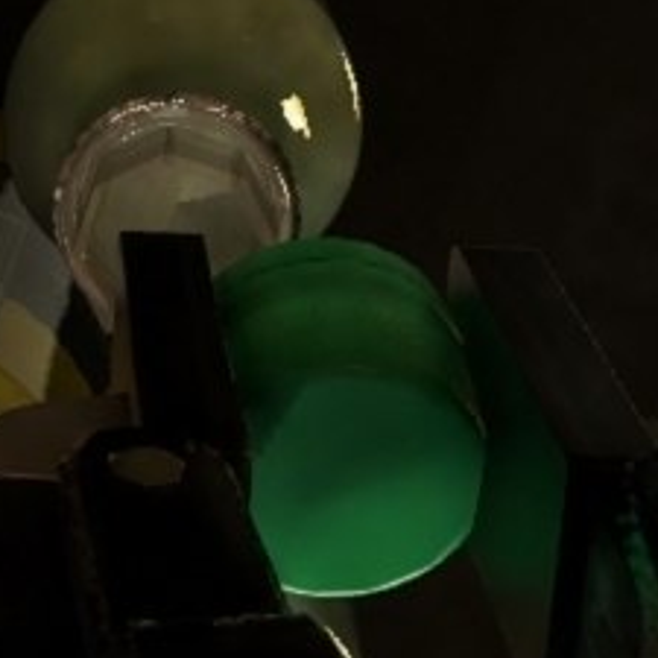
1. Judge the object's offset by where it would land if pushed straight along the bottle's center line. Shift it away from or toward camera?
Toward
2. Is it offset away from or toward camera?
Away
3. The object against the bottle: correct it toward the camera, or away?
toward the camera
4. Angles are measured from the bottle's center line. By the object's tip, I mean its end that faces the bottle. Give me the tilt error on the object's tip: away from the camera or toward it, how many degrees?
Toward the camera, 19°
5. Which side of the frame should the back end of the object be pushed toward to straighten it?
Left
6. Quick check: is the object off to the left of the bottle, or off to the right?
It's off to the right.
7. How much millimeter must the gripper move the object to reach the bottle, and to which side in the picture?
12.7 mm to the left
